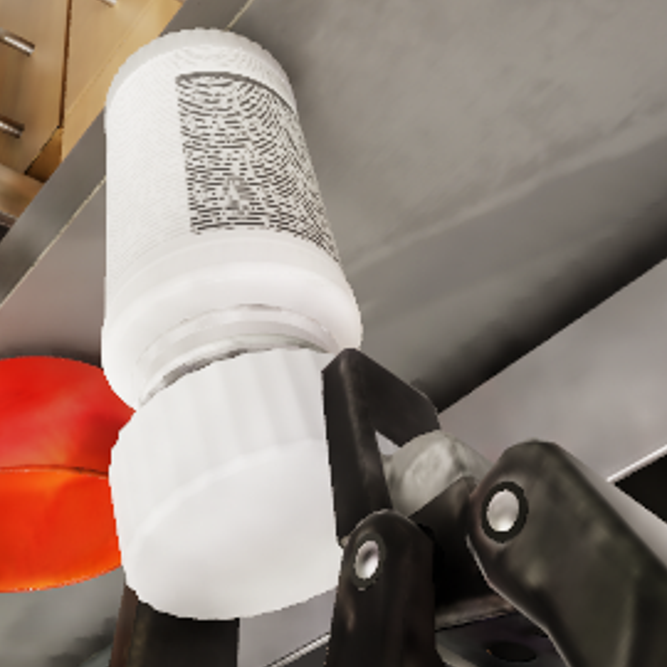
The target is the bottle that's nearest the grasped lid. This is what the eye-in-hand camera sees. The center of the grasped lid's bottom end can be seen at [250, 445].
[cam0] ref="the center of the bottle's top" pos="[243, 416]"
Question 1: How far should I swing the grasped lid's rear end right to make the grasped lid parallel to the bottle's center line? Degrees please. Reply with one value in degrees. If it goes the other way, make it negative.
-6
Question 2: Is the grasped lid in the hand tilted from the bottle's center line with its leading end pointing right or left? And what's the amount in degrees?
6 degrees left
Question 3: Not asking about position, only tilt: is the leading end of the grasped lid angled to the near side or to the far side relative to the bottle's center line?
far side
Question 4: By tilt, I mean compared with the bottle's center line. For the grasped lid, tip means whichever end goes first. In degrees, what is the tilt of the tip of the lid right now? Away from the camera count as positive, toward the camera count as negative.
+5°
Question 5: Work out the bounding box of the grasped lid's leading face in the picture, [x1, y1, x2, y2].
[108, 347, 381, 527]
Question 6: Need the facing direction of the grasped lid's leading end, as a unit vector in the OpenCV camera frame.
[-0.27, -0.59, 0.76]
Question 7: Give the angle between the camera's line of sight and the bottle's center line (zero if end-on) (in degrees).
59
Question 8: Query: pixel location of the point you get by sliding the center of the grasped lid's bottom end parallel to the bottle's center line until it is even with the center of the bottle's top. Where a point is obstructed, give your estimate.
[246, 417]
